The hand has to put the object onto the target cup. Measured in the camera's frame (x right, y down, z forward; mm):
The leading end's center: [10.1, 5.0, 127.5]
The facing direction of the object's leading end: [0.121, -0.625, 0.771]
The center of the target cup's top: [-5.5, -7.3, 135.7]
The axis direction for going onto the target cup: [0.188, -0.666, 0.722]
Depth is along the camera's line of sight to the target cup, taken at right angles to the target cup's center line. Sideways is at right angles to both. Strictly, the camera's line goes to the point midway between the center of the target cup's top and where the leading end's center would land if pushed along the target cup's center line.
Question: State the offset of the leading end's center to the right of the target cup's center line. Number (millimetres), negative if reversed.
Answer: 18.3

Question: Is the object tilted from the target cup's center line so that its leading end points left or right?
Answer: Left

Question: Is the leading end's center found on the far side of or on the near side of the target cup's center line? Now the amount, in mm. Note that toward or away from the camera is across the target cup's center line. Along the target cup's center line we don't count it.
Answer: Far side, 0.2 mm

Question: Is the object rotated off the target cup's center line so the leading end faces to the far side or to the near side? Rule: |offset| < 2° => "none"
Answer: Far side
